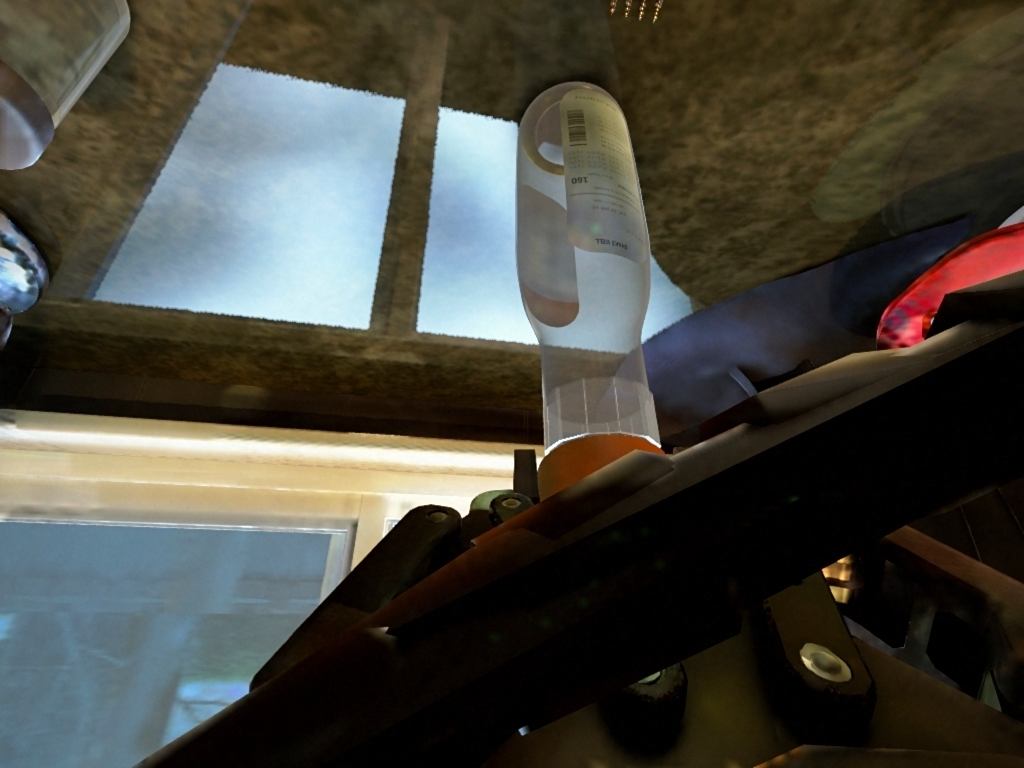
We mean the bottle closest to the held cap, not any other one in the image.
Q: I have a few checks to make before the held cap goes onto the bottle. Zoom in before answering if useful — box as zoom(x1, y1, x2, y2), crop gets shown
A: zoom(450, 330, 670, 550)
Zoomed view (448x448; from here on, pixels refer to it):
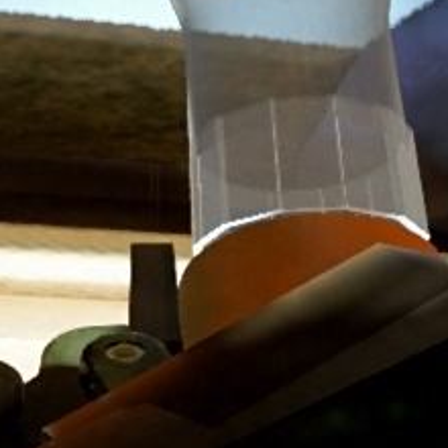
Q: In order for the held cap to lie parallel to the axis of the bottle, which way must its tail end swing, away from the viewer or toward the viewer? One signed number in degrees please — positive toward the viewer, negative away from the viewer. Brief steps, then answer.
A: Leading end at [308, 283]
10 mm back along its center line: [316, 336]
If it were straight, that would be at [314, 340]
The difference has a component of 2.8 px toward the viewer
At about 1.61 px/mm, that's 2.8 / 1.61 = 1.7 mm
Its tail end leans asin(1.7 / 10) = 10° that way, so its leading end points away from the viewer
Answer: -10
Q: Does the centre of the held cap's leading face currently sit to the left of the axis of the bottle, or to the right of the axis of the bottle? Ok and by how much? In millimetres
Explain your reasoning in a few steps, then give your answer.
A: Leading end at [308, 283], bottle at [308, 252]
Gap along the axis ≈ 5.6 mm
Pushed straight on, it lands at [306, 252]
Its miss has a component of 2.0 px to the left
Scale that way ≈ 5.78 px/mm
Offset = 2.0 / 5.78 = 0.3 mm
Answer: left, 0.3 mm
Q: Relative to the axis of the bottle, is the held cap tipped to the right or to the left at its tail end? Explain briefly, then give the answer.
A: Leading end at [308, 283]
10 mm back along its center line: [316, 336]
If it were straight, that would be at [314, 340]
The difference has a component of 2.2 px to the right
At about 6.08 px/mm, that's 2.2 / 6.08 = 0.4 mm
Its tail end leans asin(0.4 / 10) = 2° that way, so its leading end points to the left
Answer: right
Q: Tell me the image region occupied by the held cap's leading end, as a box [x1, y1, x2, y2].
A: [179, 212, 443, 340]
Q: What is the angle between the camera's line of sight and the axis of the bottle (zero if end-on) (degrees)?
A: 70°
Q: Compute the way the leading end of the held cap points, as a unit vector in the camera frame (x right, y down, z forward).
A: [0.00, -0.78, 0.63]
